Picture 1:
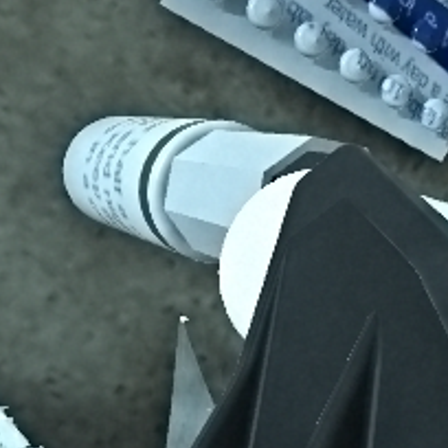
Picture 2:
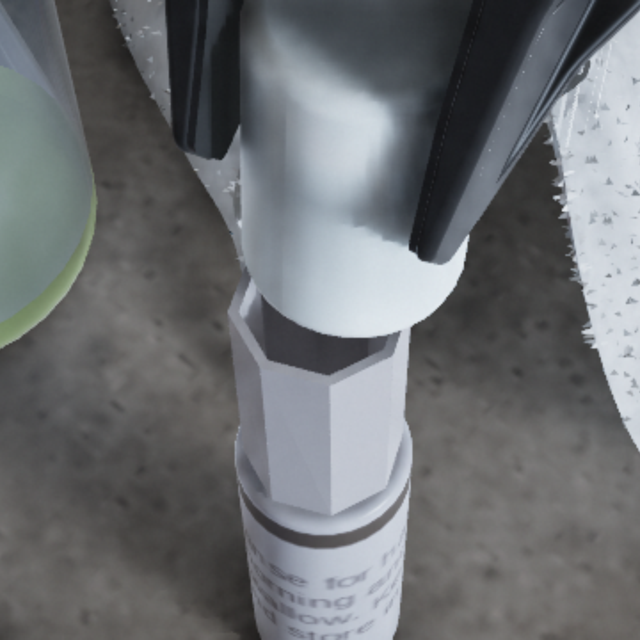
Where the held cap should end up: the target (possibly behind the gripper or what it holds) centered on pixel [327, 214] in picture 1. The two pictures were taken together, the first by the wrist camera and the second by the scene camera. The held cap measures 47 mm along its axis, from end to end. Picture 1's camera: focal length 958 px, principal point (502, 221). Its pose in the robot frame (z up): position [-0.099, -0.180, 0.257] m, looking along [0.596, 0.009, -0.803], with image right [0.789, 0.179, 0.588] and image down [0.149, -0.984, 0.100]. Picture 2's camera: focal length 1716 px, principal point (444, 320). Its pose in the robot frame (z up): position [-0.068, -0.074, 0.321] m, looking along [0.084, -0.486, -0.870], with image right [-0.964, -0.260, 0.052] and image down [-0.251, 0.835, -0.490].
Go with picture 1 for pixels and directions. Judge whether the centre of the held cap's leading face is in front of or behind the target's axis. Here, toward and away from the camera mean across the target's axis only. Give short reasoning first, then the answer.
Picture 1: leading end at (311, 263), target at (327, 214)
Picture 2: leading end at (353, 251), target at (320, 304)
Let g be the gap along the axis, d the offset away from picture 1's camera, and s the offset downward in picture 1
s ≈ 7.9 mm
In picture 1 it looks -0.7 mm out along the axis: 0.44 g + 0.89 d - 0.05 s = -0.7
In picture 2 it looks 4.6 mm across the axis (right is positive): -0.92 d + 0.4 s = 4.6
Solving: g = 2.5 mm, d = -1.6 mm
=> In front
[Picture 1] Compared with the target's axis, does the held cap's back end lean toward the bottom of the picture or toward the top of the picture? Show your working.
Leading end at (311, 263)
10 mm back along its center line: (339, 278)
If it were straight, that would be at (341, 272)
The difference has a component of 5.8 px toward the bottom of the picture
At about 6.98 px/mm, that's 5.8 / 6.98 = 0.8 mm
Its back end leans asin(0.8 / 10) = 5° that way, so its leading end points toward the top of the picture
=> Down
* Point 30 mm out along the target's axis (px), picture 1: (428, 236)
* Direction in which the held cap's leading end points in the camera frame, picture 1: [-0.56, -0.18, 0.81]
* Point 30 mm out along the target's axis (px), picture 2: (317, 178)
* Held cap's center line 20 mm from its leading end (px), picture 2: (361, 158)
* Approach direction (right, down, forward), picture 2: [-0.05, 0.49, 0.87]
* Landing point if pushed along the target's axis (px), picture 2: (353, 261)
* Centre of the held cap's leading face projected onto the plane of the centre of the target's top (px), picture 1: (305, 261)
